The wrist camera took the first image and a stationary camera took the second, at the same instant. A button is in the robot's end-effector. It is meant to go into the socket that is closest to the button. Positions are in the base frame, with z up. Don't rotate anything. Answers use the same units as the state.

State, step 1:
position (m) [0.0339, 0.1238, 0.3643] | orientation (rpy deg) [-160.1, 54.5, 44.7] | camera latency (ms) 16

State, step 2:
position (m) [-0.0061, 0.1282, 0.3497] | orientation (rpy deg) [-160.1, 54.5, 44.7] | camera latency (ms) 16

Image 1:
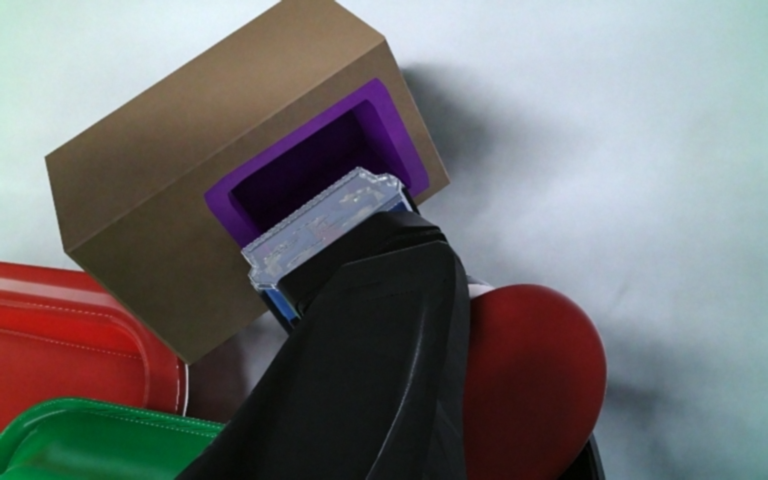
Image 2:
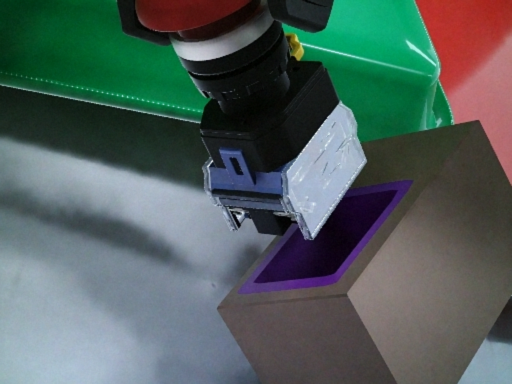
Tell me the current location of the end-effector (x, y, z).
[-0.0061, 0.1282, 0.3497]
